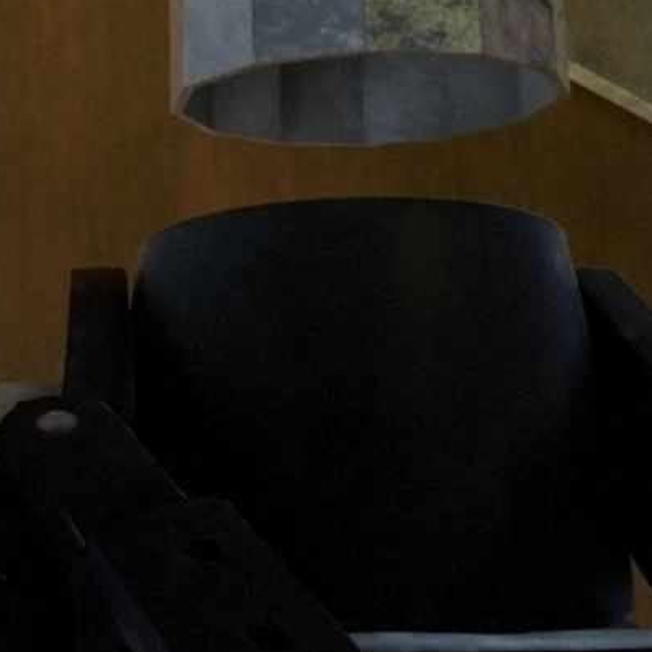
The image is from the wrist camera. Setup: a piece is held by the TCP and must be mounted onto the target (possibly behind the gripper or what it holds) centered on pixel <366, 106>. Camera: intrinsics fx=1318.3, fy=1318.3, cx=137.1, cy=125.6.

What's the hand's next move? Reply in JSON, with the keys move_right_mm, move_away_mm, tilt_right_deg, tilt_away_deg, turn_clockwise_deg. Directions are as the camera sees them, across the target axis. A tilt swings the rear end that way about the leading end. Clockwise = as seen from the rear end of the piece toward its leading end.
{"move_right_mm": 3.2, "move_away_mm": 3.8, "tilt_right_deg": -1, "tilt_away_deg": 3, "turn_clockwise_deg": 0}
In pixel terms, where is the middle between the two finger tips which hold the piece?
(329, 331)
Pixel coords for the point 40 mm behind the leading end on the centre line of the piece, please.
(365, 587)
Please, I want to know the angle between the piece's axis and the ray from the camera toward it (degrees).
79°
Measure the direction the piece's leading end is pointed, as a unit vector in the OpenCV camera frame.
[-0.01, -0.96, 0.28]
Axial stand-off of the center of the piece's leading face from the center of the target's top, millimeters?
17.9 mm
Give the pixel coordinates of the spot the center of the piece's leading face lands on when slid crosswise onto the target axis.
(373, 245)
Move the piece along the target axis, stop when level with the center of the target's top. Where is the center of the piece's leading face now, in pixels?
(340, 100)
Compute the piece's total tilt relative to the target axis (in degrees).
3°
